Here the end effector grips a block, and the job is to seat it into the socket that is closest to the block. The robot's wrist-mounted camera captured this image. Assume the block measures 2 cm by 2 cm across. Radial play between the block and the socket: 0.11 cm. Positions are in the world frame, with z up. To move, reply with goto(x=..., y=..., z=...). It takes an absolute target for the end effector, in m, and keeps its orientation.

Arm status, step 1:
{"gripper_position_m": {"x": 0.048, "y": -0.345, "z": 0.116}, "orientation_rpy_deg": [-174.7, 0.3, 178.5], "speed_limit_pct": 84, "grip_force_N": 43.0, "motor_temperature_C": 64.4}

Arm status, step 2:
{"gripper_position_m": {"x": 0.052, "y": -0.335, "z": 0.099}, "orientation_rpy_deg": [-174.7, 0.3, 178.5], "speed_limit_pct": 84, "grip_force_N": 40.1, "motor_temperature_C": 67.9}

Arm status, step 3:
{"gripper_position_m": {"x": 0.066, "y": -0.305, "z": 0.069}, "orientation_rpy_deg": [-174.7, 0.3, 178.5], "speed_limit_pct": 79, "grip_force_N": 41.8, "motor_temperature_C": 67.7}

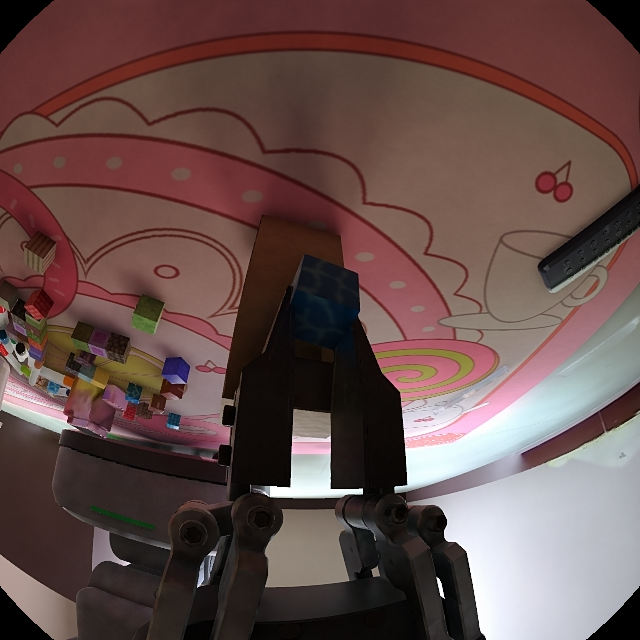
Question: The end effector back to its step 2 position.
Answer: goto(x=0.052, y=-0.335, z=0.099)
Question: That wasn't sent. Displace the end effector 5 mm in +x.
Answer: goto(x=0.071, y=-0.305, z=0.069)
